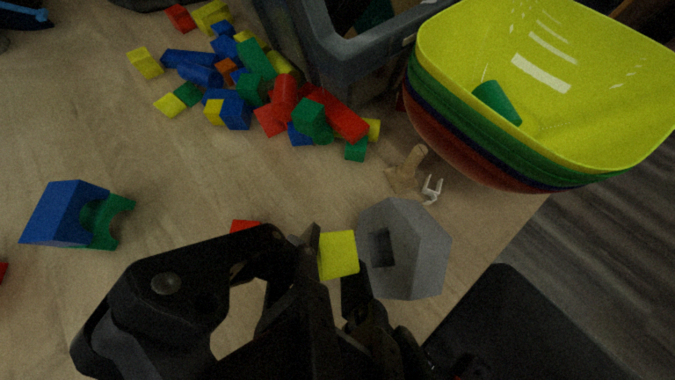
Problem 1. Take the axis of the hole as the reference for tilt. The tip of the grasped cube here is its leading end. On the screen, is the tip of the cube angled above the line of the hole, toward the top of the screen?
Yes
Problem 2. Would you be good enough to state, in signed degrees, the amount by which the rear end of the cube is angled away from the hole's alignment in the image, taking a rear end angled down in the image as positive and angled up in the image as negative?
+6°
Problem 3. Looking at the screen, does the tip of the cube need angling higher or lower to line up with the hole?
Lower
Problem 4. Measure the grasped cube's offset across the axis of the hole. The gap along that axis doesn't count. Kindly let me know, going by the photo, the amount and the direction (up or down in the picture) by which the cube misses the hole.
Down, 2.0 mm
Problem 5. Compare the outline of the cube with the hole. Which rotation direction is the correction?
Counterclockwise
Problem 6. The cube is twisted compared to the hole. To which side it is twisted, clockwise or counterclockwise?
Clockwise
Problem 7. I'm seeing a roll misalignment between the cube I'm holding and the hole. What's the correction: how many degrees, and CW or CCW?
4° CCW
